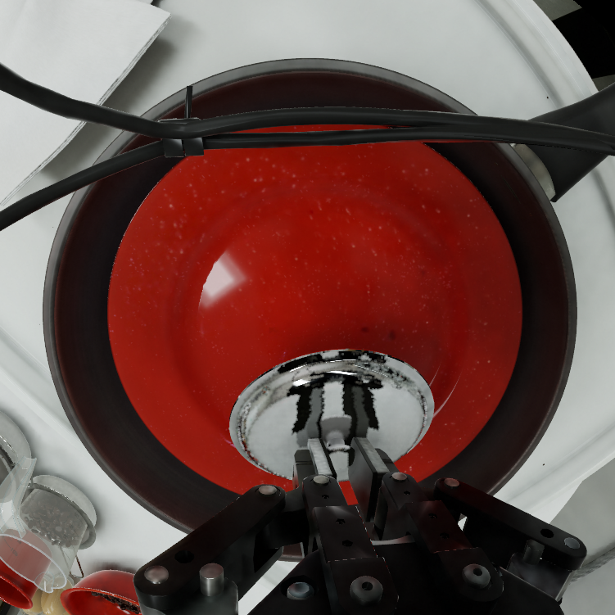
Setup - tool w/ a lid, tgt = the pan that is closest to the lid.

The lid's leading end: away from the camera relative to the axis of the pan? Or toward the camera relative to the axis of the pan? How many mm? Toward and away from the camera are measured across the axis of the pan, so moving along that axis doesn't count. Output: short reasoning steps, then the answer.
Leading end at (333, 427), pan at (321, 381)
Gap along the axis ≈ 24.7 mm
Pushed straight in, it lands at (329, 400)
Its miss has a component of 19.7 px away from the camera
Scale that way ≈ 1.7 px/mm
Offset = 19.7 / 1.7 = 11.6 mm
So: away, 11.6 mm
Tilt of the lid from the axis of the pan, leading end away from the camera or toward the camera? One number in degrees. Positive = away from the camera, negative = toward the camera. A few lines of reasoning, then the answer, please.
If it were straight, the lid would be seen about 35° from end-on
It's seen about 54° from end-on
Its tail end leans 54 - 35 = 19° away from the camera, so its leading end points toward the camera
So: -19
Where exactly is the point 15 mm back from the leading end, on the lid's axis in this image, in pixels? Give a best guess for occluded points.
(337, 454)
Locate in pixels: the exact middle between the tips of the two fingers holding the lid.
(334, 458)
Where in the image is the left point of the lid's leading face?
(233, 441)
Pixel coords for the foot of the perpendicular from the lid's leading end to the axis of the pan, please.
(325, 407)
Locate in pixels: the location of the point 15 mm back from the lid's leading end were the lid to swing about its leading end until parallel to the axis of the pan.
(336, 447)
